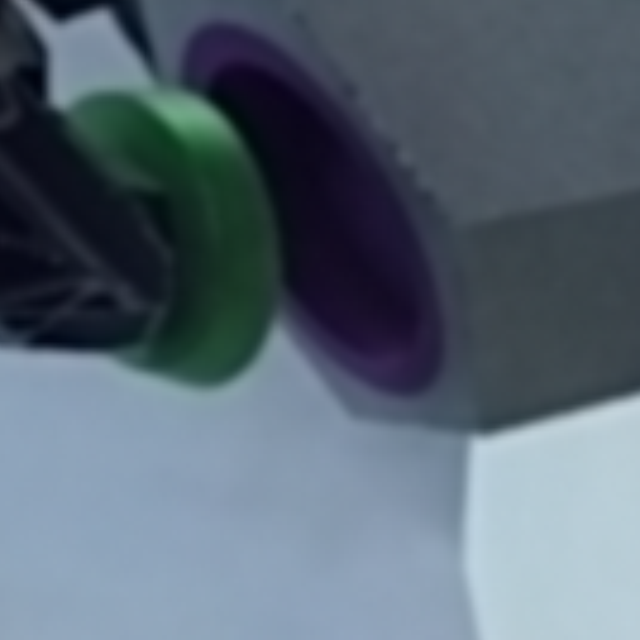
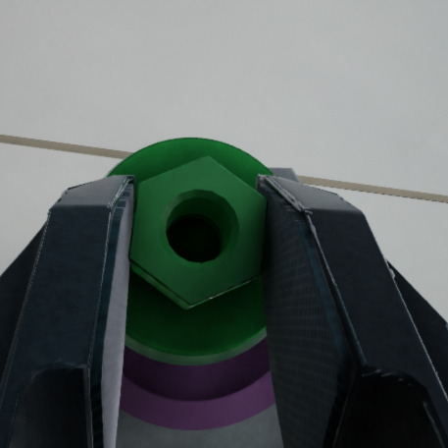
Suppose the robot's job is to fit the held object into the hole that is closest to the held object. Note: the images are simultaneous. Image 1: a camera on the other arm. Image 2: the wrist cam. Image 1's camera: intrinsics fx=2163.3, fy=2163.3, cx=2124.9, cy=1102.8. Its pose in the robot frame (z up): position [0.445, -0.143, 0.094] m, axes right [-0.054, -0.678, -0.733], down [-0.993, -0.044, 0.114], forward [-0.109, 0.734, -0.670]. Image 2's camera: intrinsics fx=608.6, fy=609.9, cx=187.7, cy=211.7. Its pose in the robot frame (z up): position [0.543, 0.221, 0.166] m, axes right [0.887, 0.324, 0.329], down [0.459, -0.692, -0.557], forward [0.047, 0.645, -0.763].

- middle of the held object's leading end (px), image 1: (183, 241)
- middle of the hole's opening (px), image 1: (313, 217)
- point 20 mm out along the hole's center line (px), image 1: (165, 245)
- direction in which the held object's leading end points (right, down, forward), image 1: [0.31, -0.20, 0.93]
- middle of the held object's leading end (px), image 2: (190, 248)
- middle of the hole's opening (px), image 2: (195, 294)
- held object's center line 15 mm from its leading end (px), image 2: (196, 235)
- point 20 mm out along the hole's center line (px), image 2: (180, 251)
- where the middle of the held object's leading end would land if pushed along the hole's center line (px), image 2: (201, 284)
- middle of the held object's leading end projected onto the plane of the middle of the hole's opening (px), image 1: (305, 218)

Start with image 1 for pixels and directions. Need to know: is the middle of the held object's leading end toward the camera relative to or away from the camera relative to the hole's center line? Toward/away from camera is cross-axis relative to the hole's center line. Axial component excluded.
away

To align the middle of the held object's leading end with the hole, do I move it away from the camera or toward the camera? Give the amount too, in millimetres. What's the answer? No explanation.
2 mm toward

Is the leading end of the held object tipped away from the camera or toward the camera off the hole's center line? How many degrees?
11° away

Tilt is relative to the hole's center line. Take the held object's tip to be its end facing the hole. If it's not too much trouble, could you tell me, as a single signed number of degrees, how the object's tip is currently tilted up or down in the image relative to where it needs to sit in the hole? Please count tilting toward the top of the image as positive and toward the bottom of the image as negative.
-19°

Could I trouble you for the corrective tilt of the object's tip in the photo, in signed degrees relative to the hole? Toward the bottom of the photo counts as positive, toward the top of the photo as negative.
-19°
